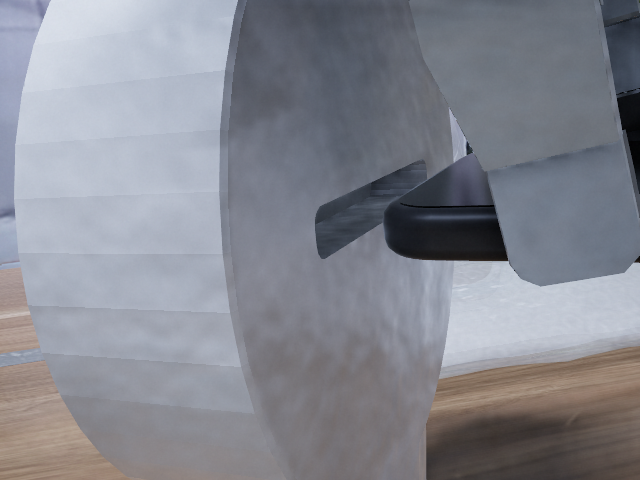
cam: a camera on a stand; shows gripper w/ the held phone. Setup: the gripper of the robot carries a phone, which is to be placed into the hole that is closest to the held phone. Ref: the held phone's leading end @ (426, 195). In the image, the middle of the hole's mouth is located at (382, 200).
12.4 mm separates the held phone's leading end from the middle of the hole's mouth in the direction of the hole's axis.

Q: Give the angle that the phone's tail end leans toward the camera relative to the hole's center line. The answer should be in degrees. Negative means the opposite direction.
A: +1
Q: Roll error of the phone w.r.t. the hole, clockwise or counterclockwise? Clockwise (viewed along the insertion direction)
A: Counterclockwise
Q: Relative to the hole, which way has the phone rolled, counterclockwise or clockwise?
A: Counterclockwise
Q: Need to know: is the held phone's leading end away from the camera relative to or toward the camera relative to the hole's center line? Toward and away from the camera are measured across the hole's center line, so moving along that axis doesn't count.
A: Toward
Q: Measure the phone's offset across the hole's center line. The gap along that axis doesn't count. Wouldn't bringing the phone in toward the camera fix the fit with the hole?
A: No
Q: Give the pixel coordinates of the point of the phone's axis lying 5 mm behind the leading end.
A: (449, 194)
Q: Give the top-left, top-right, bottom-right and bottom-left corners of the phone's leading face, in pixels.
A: (375, 207), (461, 154), (463, 187), (379, 251)
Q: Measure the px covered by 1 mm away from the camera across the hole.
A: 1.4
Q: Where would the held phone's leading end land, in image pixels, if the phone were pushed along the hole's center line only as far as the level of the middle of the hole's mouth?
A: (373, 197)
